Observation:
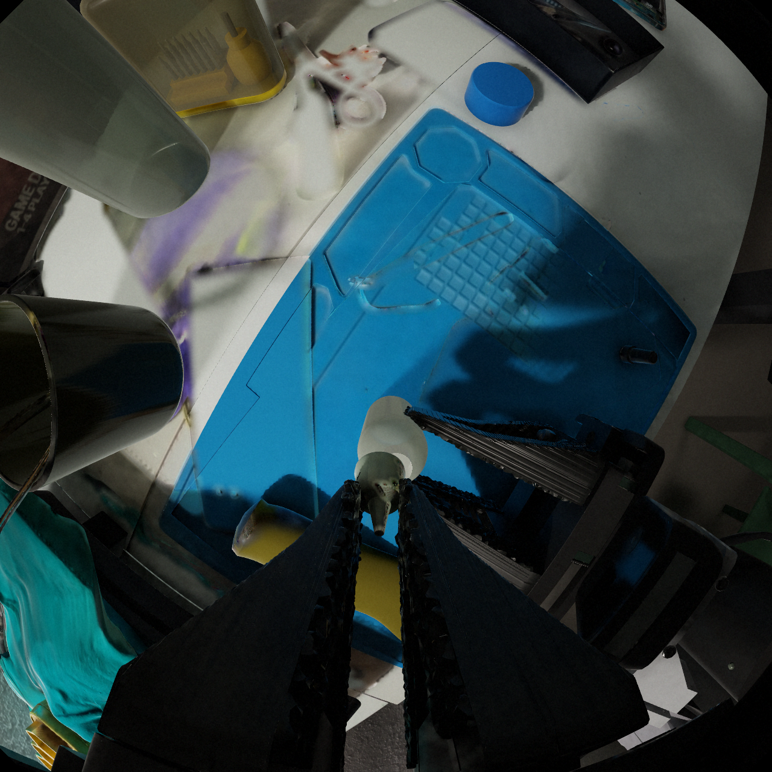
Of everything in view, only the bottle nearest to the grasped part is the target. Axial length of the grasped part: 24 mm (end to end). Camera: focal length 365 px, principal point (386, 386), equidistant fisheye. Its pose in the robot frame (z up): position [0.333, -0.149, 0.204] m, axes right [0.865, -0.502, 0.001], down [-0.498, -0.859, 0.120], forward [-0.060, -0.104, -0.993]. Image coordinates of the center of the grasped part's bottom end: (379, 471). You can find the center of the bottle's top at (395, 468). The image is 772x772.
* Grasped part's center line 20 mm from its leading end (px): (379, 521)
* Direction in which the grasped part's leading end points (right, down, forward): [0.00, -0.45, 0.89]
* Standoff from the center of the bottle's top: 10.9 mm
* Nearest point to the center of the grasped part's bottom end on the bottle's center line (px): (396, 481)
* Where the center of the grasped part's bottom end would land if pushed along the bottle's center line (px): (380, 459)

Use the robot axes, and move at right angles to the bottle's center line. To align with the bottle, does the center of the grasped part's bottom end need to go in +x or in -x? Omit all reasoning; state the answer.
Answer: +x

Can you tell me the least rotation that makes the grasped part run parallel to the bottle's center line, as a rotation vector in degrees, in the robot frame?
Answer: [-17, 10, 0]

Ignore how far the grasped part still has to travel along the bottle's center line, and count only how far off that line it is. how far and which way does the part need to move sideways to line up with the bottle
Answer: 4.9 mm right

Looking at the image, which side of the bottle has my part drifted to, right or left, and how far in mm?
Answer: Left, 4.9 mm

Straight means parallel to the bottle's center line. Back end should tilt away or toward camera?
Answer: toward

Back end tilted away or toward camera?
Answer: away

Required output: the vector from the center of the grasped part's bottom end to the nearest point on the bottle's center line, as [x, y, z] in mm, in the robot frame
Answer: [2.7, -5.2, 0.0]

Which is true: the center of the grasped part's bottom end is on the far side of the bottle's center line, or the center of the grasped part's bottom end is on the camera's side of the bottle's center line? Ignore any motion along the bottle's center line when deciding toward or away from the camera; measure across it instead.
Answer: Camera's side

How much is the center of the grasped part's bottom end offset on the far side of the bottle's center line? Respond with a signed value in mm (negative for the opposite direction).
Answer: -3.2
